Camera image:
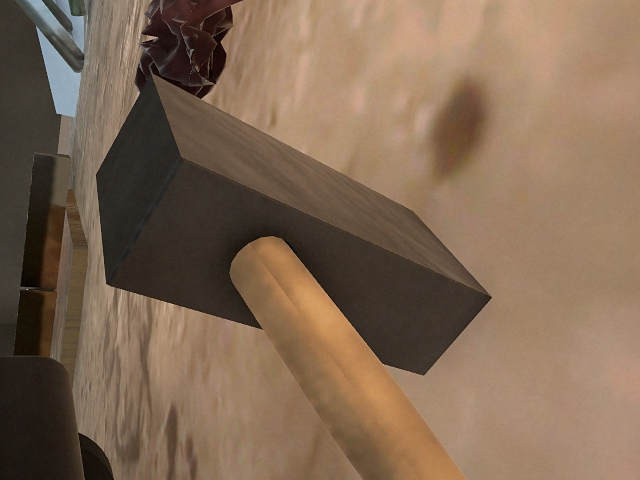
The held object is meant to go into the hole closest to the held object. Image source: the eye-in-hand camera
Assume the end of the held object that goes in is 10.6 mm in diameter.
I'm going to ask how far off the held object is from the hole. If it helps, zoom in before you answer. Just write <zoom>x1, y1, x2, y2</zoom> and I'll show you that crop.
<zoom>100, 160, 420, 480</zoom>
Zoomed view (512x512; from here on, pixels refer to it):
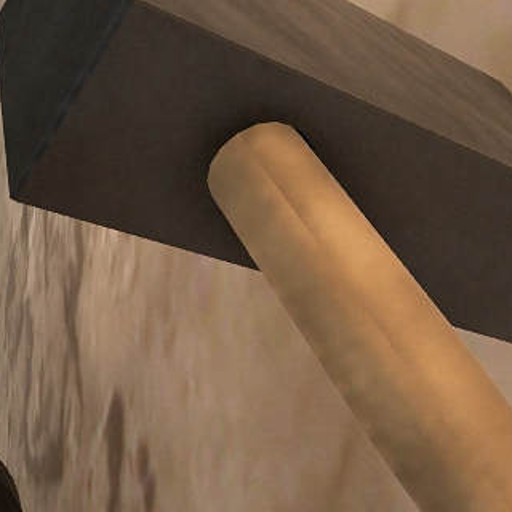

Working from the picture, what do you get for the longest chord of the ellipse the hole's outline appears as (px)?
113

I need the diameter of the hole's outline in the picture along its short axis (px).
85

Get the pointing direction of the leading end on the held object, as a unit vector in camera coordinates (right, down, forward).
[-0.51, -0.59, 0.63]

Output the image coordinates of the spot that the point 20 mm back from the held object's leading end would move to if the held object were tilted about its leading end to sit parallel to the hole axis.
(318, 301)

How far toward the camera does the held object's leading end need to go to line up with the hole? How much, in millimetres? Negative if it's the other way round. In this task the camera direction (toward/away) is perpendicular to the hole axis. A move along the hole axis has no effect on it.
-3.2

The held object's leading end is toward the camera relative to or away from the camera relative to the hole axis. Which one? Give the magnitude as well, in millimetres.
3.2 mm toward

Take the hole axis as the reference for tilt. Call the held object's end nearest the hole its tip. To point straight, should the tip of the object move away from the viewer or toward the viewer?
away

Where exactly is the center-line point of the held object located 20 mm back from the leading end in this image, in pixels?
(356, 304)

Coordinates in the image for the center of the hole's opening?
(264, 171)

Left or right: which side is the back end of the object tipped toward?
Right

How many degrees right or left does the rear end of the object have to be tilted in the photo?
8.4° left.

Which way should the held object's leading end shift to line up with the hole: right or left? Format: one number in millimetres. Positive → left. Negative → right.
-0.5

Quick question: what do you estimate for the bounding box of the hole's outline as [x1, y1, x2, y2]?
[210, 124, 317, 215]

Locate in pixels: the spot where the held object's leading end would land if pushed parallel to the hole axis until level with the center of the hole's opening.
(250, 151)

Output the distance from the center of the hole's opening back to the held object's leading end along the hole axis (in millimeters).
2.4

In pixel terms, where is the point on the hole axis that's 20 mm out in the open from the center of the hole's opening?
(325, 301)

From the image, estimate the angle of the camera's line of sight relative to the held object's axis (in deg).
48.8

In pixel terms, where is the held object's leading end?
(256, 165)
